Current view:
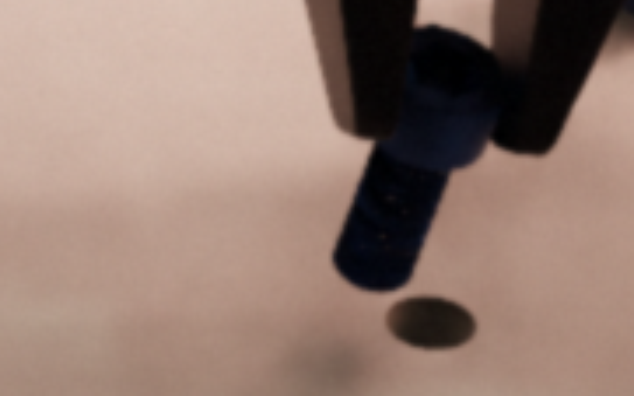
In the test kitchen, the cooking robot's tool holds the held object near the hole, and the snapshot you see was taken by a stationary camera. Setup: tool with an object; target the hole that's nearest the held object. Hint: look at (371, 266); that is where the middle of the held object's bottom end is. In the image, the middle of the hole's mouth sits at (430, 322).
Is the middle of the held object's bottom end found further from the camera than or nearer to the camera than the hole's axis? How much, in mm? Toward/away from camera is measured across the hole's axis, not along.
nearer, 0.6 mm

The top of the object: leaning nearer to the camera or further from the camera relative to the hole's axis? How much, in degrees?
nearer, 8°

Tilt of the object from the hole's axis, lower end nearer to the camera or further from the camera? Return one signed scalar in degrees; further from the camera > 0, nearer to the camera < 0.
+8

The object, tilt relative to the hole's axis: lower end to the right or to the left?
left

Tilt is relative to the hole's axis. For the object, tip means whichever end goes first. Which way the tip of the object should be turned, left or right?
It should be turned to the right.

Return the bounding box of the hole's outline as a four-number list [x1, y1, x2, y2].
[385, 296, 474, 348]

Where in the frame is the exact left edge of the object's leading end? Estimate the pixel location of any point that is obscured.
(331, 256)

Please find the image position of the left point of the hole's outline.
(385, 316)

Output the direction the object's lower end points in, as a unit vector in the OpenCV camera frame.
[-0.31, 0.70, 0.64]

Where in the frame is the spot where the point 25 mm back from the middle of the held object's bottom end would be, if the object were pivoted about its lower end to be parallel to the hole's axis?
(396, 58)

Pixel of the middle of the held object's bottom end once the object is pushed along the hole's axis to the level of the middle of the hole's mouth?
(364, 317)
